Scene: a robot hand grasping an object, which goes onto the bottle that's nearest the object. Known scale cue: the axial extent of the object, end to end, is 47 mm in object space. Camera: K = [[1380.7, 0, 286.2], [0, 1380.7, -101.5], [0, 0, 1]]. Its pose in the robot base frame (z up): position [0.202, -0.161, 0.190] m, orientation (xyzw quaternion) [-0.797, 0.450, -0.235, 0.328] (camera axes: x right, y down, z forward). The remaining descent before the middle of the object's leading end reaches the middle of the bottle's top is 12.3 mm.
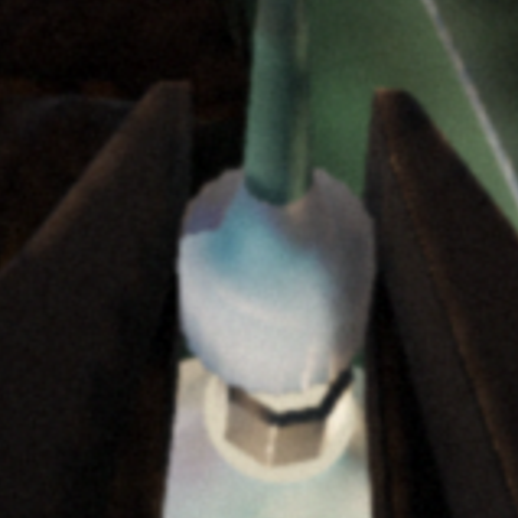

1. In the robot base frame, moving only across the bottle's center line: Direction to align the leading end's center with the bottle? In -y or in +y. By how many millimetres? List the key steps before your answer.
Move right ≈ 1.7 mm, along [0.37, -0.93, 0.00]
Move away from the camera ≈ 1.9 mm, along [0.93, 0.37, 0.00]
y: 1.7 × -0.93 + 1.9 × 0.37 = -0.9 mm
=> -y, 0.9 mm
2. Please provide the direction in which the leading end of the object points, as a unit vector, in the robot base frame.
[0.04, -0.05, -1.00]
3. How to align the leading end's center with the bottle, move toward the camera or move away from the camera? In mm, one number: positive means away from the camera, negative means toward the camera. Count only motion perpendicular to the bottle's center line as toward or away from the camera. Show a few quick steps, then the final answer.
Leading end at (275,306), bottle at (286,363)
Gap along the axis ≈ 12.3 mm
Pushed straight on, it lands at (265,380)
Its miss has a component of 19.8 px toward the camera
Scale that way ≈ 10.26 px/mm
Offset = 19.8 / 10.26 = 1.9 mm
=> 1.9
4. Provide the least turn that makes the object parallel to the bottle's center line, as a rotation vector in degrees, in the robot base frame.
[3, 2, 0]
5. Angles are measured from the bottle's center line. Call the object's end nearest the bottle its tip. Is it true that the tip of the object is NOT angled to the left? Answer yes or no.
yes
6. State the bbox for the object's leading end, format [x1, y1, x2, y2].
[177, 223, 372, 399]
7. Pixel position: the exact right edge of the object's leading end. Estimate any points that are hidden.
(372,318)
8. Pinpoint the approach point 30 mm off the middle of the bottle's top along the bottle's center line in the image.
(317,163)
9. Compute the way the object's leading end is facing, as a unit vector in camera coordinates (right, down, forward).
[-0.02, 0.73, 0.68]
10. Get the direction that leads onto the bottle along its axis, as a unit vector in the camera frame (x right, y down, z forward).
[-0.08, 0.73, 0.67]
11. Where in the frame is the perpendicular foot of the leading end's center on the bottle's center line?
(297,289)
